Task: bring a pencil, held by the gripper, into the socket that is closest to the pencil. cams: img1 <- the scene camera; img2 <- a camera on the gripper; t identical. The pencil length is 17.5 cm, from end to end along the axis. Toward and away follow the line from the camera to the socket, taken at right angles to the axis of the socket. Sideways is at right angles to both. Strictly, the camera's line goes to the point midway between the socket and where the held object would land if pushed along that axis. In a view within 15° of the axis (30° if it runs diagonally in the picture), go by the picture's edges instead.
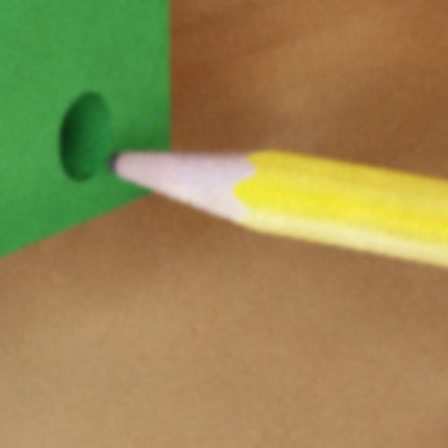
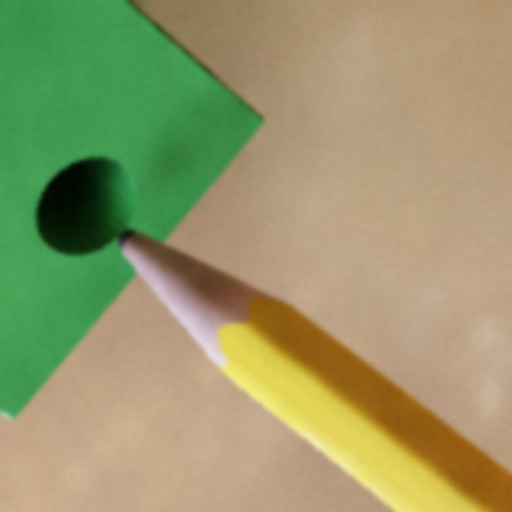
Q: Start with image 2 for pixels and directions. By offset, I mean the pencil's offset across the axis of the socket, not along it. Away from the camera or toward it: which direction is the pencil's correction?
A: Toward the camera.

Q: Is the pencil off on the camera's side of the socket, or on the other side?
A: the other side

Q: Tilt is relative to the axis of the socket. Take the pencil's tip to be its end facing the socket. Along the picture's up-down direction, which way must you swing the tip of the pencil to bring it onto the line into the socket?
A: Upward

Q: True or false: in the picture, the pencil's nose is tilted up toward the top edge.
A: False
